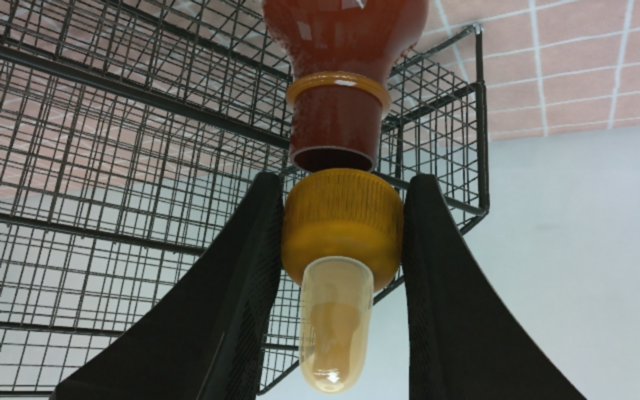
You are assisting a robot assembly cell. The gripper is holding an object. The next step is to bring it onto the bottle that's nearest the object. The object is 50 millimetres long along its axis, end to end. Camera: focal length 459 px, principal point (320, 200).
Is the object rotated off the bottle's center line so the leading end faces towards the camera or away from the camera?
away
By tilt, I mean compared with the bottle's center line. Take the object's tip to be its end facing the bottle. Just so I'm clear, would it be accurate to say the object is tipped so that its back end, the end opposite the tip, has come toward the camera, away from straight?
Yes
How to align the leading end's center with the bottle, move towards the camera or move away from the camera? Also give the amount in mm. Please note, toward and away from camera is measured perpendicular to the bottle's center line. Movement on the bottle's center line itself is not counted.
4.6 mm towards
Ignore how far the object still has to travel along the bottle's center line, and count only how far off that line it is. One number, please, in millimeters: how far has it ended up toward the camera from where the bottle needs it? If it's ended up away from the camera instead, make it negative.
-4.6 mm
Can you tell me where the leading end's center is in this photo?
(343, 210)
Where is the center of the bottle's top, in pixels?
(332, 163)
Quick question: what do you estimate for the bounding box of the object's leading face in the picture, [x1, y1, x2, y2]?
[285, 166, 403, 246]
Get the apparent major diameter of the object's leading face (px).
118
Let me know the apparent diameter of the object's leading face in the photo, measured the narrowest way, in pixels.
79
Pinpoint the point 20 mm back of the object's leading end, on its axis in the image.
(339, 270)
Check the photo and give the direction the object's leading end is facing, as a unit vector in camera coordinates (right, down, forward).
[0.09, -0.72, 0.69]
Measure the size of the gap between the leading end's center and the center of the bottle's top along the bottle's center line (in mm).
11.8
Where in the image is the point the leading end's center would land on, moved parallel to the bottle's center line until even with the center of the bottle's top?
(346, 170)
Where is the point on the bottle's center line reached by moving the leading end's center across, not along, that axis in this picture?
(329, 205)
